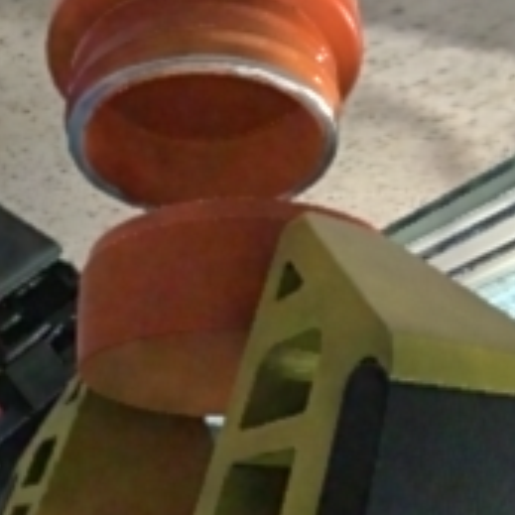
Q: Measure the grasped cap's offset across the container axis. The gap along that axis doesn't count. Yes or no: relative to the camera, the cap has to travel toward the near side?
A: Yes
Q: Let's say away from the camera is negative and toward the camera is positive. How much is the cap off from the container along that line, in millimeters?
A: -15 mm
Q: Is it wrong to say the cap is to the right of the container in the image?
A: No
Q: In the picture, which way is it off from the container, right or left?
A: right
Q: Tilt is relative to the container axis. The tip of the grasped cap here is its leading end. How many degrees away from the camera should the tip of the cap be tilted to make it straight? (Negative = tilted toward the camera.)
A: 3°
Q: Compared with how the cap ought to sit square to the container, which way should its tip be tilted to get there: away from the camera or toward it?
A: Away from the camera
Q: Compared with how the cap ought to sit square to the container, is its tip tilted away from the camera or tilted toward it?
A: Toward it
